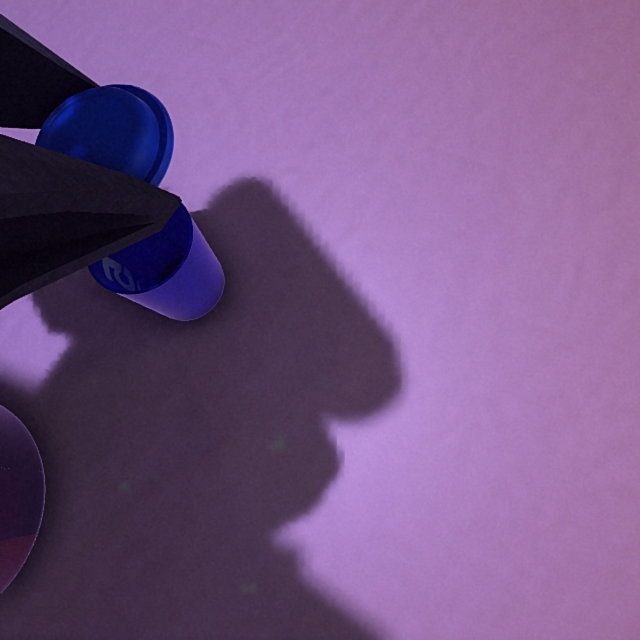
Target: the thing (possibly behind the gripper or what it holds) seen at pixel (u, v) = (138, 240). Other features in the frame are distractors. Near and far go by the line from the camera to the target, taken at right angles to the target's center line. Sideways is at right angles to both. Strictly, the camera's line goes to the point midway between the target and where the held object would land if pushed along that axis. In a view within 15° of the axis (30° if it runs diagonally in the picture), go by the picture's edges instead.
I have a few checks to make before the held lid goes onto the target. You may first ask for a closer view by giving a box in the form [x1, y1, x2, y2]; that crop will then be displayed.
[10, 50, 310, 350]
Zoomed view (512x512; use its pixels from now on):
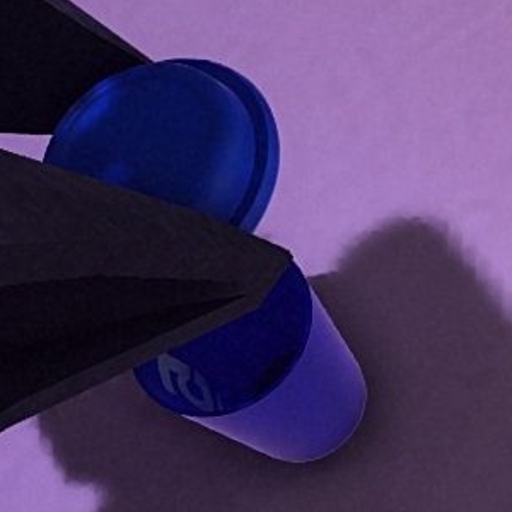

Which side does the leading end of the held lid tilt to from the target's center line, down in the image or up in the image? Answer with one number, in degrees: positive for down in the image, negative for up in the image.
-4

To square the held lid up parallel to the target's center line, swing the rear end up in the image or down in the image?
Up

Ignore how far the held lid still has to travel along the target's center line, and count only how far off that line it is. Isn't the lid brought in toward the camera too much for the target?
No

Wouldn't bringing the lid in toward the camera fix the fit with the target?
Yes

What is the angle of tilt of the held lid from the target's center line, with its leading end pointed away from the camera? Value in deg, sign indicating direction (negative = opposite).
-2

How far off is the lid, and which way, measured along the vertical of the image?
9 mm toward the top

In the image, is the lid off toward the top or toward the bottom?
Top

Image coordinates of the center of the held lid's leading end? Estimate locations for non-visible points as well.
(162, 182)

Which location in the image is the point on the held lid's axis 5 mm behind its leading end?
(140, 162)

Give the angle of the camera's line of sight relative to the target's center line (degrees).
37

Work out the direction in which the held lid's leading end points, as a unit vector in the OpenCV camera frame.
[0.23, 0.26, 0.94]

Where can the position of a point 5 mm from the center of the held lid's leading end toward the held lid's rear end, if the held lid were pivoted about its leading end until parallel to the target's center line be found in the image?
(142, 161)

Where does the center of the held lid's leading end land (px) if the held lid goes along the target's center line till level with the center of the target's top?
(220, 244)

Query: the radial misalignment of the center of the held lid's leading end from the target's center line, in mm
14
